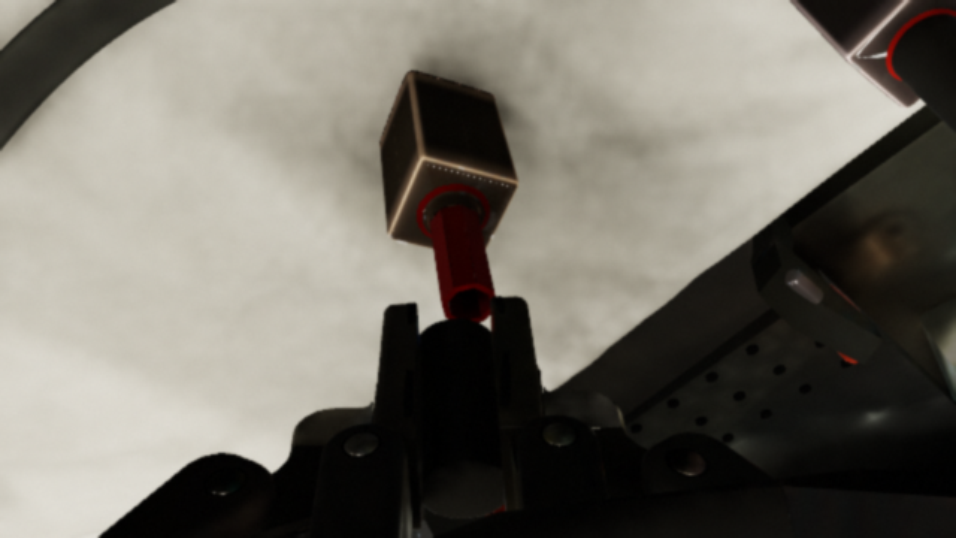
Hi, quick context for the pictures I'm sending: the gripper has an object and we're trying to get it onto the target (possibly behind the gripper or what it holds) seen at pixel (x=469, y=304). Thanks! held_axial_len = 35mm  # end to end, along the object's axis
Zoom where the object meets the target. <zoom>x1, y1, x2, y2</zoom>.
<zoom>280, 200, 610, 530</zoom>
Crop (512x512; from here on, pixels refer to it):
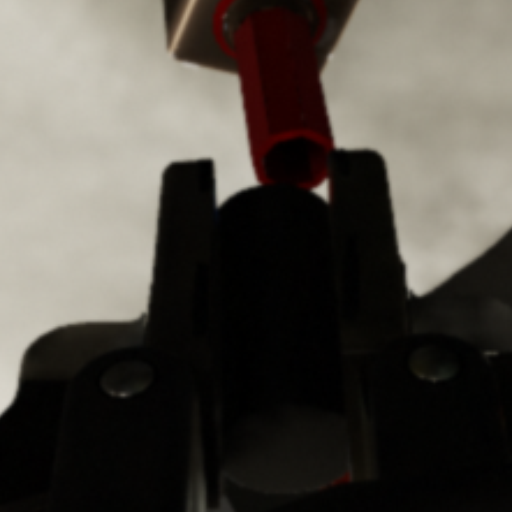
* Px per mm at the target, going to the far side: 5.1
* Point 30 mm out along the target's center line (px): (325, 326)
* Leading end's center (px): (273, 228)
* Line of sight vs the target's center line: 44°
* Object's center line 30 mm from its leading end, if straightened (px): (302, 418)
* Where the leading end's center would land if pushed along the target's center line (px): (260, 149)
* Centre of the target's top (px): (295, 161)
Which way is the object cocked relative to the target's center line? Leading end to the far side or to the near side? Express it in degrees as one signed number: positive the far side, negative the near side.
2
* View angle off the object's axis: 46°
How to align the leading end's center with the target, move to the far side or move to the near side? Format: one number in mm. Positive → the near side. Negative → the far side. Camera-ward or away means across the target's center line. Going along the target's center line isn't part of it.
-3.5
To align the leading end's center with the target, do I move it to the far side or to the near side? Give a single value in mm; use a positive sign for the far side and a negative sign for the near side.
3.5
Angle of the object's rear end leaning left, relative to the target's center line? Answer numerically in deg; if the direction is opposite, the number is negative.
3
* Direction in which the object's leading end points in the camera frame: [-0.07, -0.64, 0.76]
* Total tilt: 4°
